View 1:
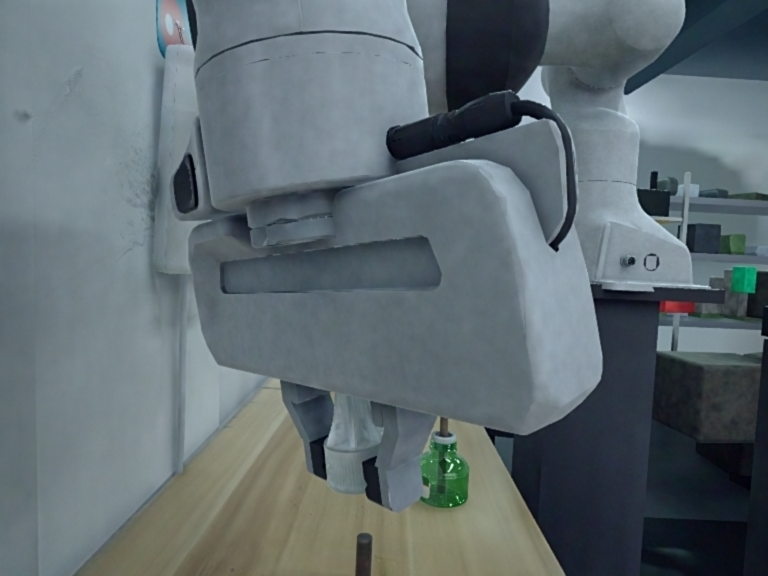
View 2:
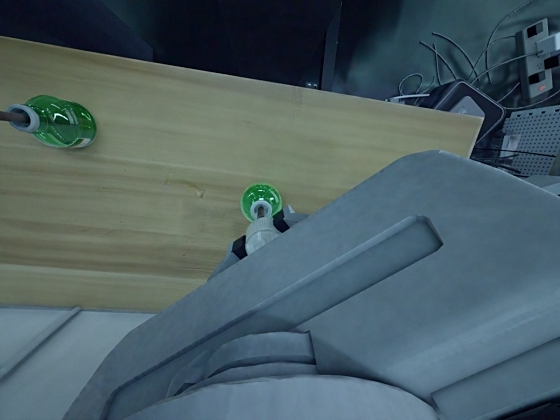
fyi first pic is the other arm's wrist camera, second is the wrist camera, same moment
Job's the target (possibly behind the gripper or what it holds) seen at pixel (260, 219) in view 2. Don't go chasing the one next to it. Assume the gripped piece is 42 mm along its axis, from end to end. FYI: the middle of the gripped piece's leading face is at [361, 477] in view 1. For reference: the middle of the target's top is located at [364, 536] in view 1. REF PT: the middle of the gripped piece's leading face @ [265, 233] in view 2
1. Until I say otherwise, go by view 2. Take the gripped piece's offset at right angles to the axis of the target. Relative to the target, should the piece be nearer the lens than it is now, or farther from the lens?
Nearer

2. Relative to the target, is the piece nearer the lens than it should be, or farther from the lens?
Farther

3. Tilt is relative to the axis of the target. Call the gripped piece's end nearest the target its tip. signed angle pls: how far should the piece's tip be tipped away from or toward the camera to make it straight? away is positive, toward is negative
+9°

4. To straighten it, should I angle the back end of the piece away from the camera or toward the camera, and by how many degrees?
Toward the camera, 9 degrees
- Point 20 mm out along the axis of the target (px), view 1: [366, 491]
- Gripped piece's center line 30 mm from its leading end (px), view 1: [353, 408]
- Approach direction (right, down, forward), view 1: [-0.05, 1.00, 0.05]
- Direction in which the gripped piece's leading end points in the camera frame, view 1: [0.11, 0.99, 0.07]
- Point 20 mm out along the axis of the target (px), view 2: [260, 226]
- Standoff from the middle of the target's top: 27.5 mm
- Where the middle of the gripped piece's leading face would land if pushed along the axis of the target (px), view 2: [265, 222]
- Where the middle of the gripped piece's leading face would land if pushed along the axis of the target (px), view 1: [358, 541]

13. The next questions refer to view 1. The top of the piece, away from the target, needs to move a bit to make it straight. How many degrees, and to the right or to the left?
9° to the right

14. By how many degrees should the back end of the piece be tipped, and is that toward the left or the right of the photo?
9°, toward the right.
